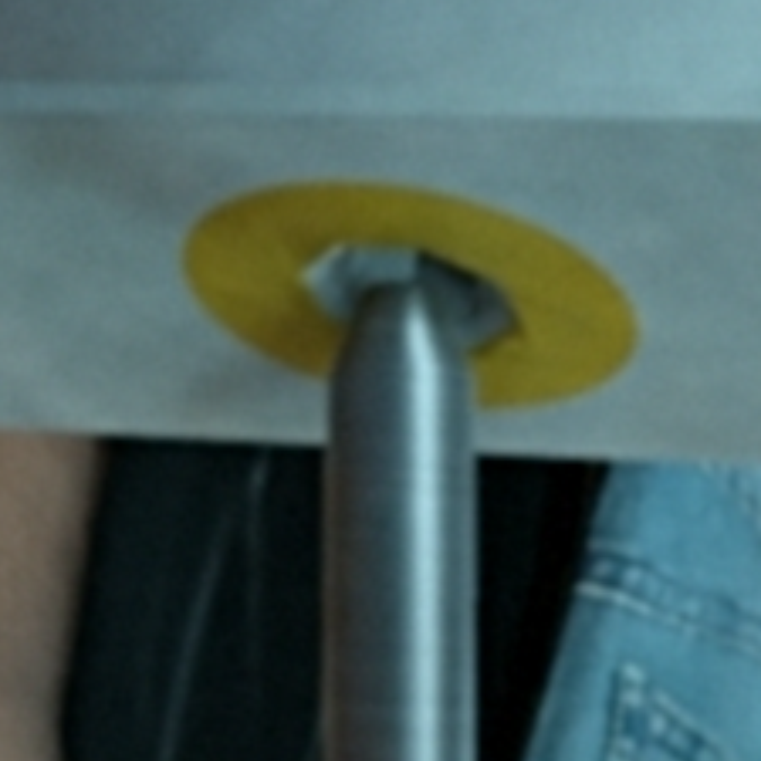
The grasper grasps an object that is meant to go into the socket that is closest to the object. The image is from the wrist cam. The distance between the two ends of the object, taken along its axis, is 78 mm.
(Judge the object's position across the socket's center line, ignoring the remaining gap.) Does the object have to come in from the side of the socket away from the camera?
No
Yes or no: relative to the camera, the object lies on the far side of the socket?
No
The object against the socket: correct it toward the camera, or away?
away
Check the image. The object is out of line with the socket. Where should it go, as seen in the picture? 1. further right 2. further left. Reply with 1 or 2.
1
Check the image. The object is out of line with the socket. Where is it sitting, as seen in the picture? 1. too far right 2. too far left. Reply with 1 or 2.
2
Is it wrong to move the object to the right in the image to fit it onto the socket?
No
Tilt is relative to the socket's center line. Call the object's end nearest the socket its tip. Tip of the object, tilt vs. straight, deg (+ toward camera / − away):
15.1°
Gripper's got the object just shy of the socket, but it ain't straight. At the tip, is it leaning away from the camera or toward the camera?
Toward
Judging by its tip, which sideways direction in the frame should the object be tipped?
Right
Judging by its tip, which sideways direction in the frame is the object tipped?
Left
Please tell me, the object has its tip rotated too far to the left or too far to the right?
Too far to the left.
